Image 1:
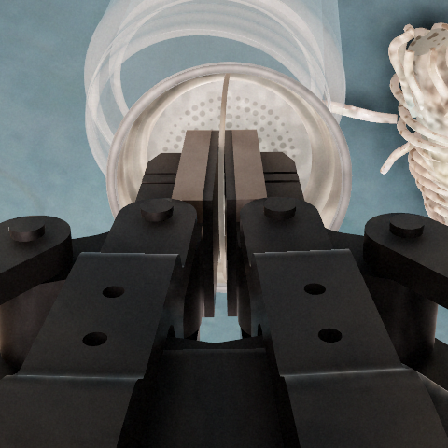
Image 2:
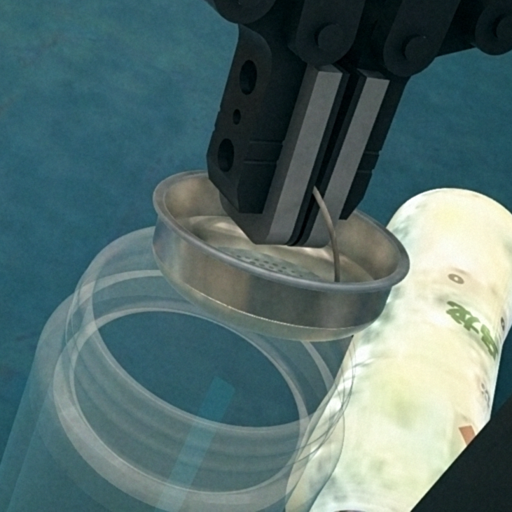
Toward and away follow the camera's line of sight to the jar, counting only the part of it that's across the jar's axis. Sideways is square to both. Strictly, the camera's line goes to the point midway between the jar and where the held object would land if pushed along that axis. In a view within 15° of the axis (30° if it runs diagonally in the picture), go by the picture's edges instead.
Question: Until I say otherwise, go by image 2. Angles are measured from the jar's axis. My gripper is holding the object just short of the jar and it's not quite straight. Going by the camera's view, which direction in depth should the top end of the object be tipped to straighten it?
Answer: Toward the camera
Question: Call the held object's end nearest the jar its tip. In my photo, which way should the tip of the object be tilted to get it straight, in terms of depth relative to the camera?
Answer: Away from the camera
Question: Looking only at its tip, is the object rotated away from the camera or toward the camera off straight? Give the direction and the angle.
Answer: Toward the camera, 17°
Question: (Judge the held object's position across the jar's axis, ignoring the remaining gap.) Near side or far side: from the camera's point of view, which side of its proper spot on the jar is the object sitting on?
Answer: Far side
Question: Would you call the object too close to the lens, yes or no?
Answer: No
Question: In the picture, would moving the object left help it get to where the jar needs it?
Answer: Yes
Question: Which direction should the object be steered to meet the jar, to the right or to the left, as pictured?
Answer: It should be steered to the left.
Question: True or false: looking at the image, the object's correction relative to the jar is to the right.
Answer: False
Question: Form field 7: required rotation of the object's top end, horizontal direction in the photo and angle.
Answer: Right, 7°
